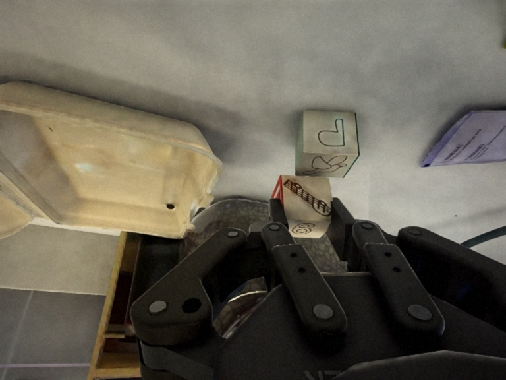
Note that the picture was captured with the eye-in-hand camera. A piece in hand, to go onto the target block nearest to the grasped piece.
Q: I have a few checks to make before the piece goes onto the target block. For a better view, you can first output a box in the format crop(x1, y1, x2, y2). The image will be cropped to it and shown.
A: crop(210, 70, 410, 270)
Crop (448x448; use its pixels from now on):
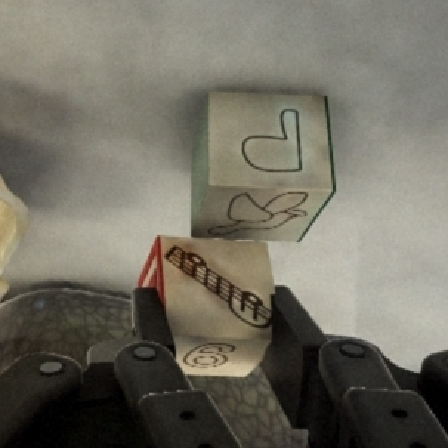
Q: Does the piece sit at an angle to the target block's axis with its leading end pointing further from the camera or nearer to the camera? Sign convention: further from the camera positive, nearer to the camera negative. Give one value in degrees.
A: 4
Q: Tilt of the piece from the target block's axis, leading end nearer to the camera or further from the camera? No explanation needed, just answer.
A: Further
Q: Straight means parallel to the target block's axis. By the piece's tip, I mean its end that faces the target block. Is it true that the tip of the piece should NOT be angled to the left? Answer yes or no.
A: yes
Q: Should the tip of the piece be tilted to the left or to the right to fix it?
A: The tip should be tilted to the right.
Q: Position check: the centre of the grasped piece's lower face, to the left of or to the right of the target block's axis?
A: Left
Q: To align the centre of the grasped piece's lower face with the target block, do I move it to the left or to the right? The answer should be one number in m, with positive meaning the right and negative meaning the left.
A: 0.016
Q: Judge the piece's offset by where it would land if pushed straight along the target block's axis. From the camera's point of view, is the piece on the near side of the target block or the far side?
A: The far side.
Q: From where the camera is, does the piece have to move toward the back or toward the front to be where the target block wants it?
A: front
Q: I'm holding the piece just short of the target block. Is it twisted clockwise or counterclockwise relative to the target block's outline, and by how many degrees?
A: Clockwise, 6 degrees.
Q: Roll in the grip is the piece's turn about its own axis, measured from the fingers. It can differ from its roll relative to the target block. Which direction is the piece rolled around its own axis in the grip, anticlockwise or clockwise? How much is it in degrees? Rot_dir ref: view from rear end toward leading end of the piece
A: 7 degrees clockwise
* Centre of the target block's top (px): (257, 216)
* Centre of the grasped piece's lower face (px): (198, 263)
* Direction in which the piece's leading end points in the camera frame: [0.00, -0.88, 0.47]
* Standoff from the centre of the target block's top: 0.006 m
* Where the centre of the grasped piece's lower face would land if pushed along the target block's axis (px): (198, 244)
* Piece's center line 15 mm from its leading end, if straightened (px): (199, 312)
